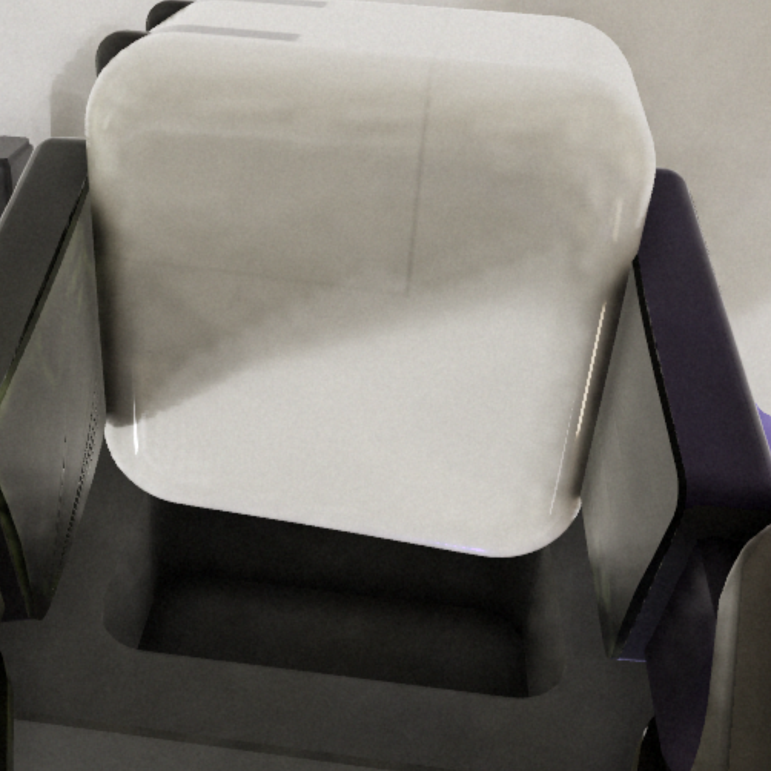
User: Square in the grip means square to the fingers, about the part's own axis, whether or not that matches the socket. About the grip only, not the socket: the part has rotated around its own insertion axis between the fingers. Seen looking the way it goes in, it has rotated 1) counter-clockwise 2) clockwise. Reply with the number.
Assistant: 2
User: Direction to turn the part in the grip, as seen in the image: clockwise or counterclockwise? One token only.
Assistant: counterclockwise
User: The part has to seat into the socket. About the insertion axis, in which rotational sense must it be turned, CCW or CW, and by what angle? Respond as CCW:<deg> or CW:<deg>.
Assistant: CCW:5
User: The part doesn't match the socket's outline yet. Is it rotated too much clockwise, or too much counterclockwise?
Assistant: It's rotated too much clockwise.
